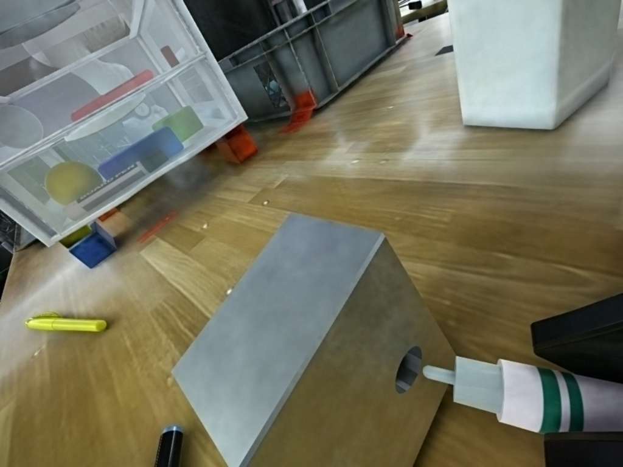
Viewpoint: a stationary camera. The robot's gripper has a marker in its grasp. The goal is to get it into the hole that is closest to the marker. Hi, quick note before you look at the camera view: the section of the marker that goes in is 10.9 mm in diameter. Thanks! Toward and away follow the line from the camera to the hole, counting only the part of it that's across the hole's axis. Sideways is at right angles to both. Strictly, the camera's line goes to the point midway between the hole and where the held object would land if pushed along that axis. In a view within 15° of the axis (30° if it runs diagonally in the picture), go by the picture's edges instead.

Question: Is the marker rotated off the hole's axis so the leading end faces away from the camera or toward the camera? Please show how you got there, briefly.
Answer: If it were straight, the marker would be seen about 70° from end-on
It's seen about 87° from end-on
Its tail end leans 87 - 70 = 17° away from the camera, so its leading end points toward the camera
Answer: toward
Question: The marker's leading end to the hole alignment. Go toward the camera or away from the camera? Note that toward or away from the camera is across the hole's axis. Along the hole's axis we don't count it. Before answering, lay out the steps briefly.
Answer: Leading end at (422, 370), hole at (409, 369)
Gap along the axis ≈ 2.8 mm
Pushed straight in, it lands at (413, 365)
Its miss has a component of 1.8 px away from the camera
Scale that way ≈ 1.47 px/mm
Offset = 1.8 / 1.47 = 1.2 mm
Answer: toward
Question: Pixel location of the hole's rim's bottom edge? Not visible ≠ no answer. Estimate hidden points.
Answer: (399, 393)
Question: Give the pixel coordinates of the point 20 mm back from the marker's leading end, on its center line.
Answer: (510, 391)
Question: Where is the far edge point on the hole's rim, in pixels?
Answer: (417, 374)
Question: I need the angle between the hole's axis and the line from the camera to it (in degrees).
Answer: 69°
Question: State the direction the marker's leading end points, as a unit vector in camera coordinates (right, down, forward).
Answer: [-0.90, -0.07, 0.42]
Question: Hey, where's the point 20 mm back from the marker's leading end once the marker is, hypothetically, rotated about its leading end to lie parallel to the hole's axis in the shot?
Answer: (506, 416)
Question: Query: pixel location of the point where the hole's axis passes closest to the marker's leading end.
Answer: (418, 375)
